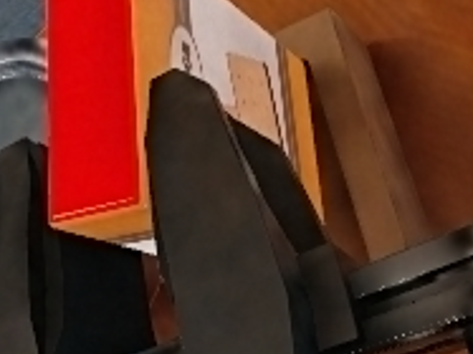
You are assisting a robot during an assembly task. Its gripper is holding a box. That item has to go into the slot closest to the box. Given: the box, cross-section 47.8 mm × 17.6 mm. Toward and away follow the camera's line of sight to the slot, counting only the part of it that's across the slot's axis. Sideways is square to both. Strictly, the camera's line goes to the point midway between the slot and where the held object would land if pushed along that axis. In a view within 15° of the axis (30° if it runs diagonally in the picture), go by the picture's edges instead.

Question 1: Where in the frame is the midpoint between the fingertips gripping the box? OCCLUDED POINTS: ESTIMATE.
[135, 140]
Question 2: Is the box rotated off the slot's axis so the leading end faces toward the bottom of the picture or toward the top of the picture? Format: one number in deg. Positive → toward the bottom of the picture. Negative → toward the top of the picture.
1
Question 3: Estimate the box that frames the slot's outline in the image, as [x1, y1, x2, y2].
[228, 56, 373, 299]
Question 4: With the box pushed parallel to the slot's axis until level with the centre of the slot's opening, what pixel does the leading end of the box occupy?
[287, 171]
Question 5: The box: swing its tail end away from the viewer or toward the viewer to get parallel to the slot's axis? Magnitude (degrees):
1 deg toward
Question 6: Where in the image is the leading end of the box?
[282, 169]
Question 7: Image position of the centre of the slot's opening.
[295, 174]
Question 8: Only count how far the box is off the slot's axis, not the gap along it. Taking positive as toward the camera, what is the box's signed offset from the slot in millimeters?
-2.1 mm
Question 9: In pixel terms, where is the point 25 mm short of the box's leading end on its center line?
[231, 142]
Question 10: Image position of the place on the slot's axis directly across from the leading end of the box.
[290, 171]
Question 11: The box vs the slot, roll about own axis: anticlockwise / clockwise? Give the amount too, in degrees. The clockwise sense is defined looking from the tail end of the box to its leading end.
9 deg clockwise
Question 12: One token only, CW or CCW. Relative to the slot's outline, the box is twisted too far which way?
CW
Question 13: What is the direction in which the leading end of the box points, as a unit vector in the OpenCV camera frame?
[0.49, 0.27, 0.83]
